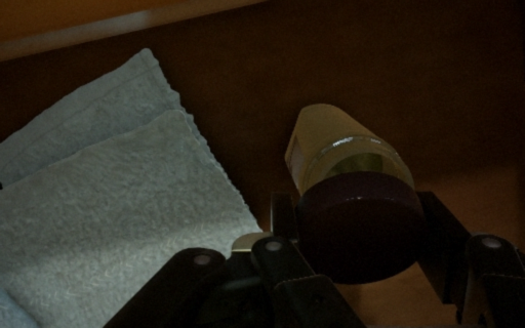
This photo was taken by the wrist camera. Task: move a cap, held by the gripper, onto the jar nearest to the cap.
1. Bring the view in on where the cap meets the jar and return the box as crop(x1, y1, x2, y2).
crop(250, 50, 520, 320)
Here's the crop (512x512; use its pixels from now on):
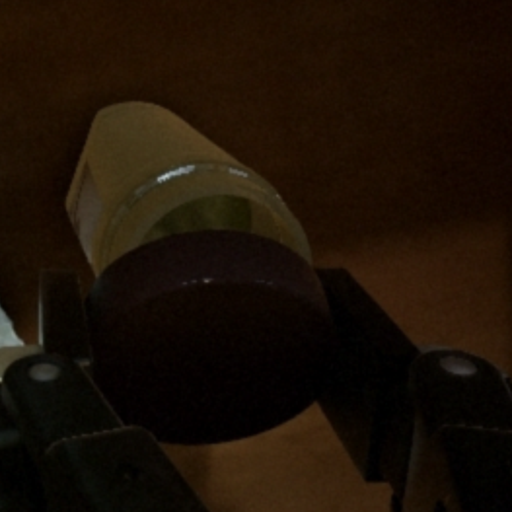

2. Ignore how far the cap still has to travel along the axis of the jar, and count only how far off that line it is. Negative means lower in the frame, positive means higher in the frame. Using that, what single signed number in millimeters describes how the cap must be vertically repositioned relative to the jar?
+2 mm

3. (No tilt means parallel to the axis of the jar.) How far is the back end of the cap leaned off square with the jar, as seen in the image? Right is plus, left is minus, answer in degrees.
-3.5°

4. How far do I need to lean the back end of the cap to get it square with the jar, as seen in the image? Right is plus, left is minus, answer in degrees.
3.5°

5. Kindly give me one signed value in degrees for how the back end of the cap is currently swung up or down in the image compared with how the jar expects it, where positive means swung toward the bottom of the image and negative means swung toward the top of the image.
+24.9°

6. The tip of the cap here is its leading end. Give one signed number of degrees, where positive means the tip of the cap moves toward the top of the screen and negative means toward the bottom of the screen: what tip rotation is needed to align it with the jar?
-24.9

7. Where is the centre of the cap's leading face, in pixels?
x=198, y=319

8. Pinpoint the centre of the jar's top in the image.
x=215, y=280

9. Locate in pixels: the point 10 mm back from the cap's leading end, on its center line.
x=207, y=362

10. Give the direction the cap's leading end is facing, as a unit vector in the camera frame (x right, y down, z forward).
[0.00, -0.66, 0.75]

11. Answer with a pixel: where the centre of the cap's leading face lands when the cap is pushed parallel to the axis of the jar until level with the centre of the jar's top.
x=180, y=293

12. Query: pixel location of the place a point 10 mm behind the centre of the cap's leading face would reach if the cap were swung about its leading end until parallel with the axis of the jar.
x=213, y=342
